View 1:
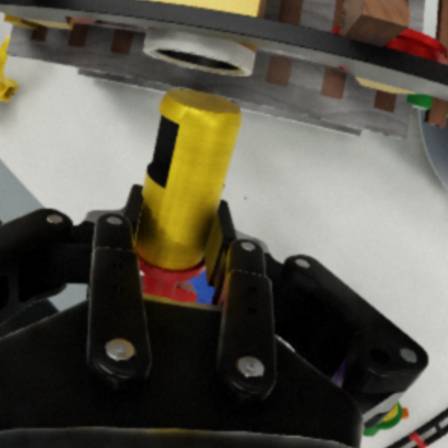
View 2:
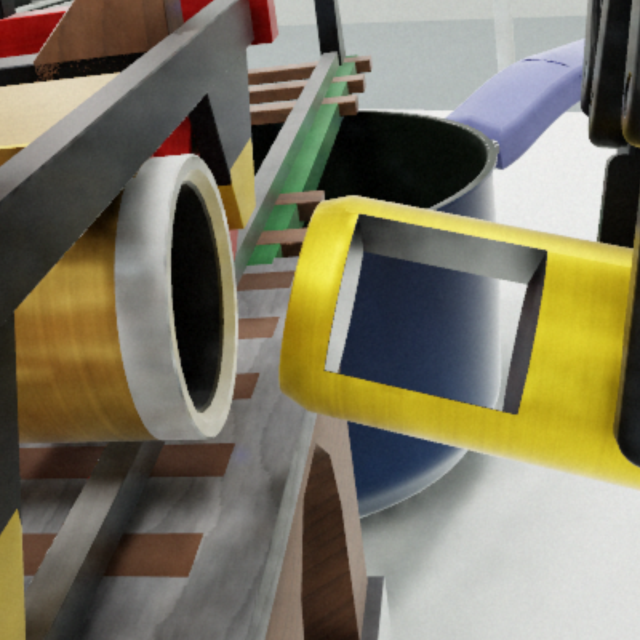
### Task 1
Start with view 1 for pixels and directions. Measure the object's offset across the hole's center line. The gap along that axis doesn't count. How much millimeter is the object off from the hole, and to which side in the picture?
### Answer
5.5 mm to the right
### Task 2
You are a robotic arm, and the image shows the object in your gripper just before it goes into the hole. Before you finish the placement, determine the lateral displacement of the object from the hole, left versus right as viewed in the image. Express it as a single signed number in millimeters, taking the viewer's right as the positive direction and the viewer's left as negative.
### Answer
+5.5 mm
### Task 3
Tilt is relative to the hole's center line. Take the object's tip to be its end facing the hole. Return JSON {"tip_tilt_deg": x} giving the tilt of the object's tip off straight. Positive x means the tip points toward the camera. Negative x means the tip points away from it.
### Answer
{"tip_tilt_deg": 14.9}
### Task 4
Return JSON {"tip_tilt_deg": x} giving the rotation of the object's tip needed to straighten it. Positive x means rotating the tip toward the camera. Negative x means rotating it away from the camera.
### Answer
{"tip_tilt_deg": -14.9}
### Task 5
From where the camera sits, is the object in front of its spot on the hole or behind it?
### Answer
behind
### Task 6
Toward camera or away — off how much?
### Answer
2.1 mm away from the camera.
